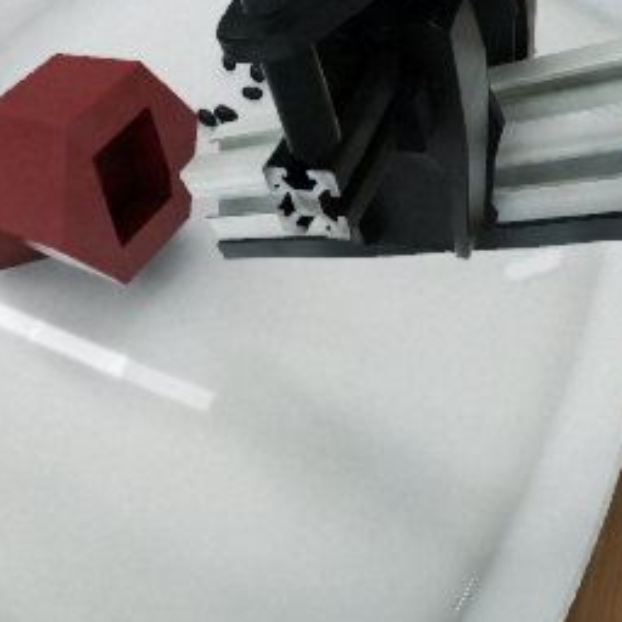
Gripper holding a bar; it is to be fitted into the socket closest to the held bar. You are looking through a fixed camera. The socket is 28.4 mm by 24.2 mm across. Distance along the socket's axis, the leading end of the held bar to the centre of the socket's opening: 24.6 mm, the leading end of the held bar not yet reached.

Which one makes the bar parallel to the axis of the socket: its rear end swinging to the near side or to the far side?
Far side
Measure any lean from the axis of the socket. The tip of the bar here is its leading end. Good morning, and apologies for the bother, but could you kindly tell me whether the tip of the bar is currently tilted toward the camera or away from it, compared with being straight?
Away
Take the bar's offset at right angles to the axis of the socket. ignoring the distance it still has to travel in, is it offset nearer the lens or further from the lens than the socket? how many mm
further from the lens, 3.2 mm
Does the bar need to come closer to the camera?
Yes.
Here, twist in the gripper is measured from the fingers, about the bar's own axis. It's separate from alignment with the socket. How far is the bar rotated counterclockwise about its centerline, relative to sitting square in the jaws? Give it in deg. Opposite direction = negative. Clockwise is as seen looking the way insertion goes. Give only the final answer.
-1.2
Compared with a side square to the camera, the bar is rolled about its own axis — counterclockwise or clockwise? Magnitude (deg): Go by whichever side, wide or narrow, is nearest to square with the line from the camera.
Counterclockwise, 35.7 deg
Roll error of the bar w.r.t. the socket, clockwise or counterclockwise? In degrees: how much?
Counterclockwise, 2.3 deg
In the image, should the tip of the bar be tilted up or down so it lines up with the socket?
up
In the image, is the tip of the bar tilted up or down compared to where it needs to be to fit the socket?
down
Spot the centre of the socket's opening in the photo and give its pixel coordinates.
[135, 177]
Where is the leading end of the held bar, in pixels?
[223, 191]
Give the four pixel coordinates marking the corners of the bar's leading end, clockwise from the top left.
[219, 122], [266, 202], [225, 260], [173, 177]
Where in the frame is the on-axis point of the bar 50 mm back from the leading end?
[409, 169]
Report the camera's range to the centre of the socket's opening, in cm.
18.7 cm
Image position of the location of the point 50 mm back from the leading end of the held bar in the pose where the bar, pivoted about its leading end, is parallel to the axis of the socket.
[420, 237]
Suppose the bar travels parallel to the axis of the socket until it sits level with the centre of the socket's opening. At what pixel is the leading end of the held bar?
[145, 172]
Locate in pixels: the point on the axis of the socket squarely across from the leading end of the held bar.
[214, 196]
